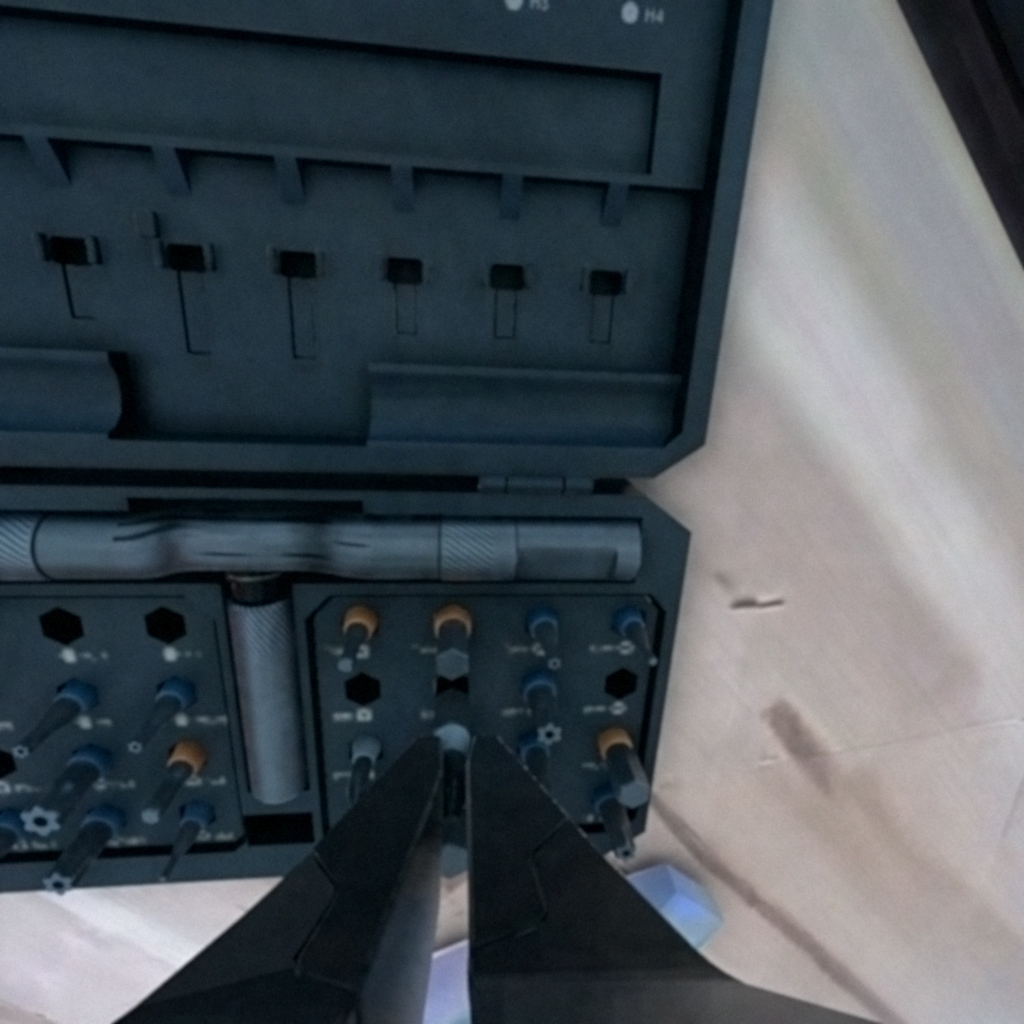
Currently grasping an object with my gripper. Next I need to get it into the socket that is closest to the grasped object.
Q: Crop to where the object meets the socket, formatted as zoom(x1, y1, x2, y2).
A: zoom(310, 530, 600, 820)
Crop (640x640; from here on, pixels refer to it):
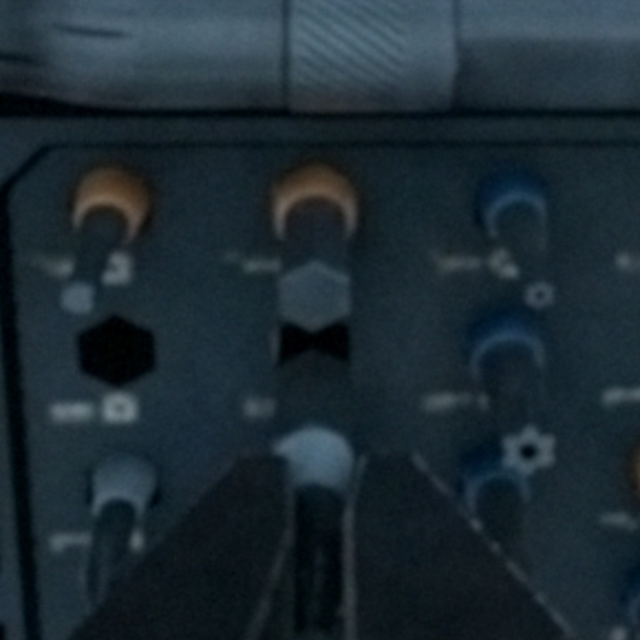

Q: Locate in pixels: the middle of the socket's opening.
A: [313, 347]

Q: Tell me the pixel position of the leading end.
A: [313, 379]

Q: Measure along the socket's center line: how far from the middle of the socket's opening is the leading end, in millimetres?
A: 9 mm

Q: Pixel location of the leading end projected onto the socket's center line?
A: [312, 408]

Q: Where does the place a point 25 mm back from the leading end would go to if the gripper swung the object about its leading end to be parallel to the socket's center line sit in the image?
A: [309, 625]

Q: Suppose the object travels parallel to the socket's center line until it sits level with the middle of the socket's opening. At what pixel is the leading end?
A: [314, 320]

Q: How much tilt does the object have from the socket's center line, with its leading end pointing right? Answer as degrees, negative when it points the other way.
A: 0

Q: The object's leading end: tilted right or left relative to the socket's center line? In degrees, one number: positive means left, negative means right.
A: 0

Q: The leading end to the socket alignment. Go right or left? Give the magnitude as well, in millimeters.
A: 0 mm

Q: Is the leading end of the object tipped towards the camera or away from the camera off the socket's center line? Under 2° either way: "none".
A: none

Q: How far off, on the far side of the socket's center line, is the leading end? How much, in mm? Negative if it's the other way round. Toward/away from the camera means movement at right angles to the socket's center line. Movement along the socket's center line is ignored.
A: -3

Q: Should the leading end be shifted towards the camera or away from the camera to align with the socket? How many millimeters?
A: away, 3 mm

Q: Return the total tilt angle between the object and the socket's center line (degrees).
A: 1°
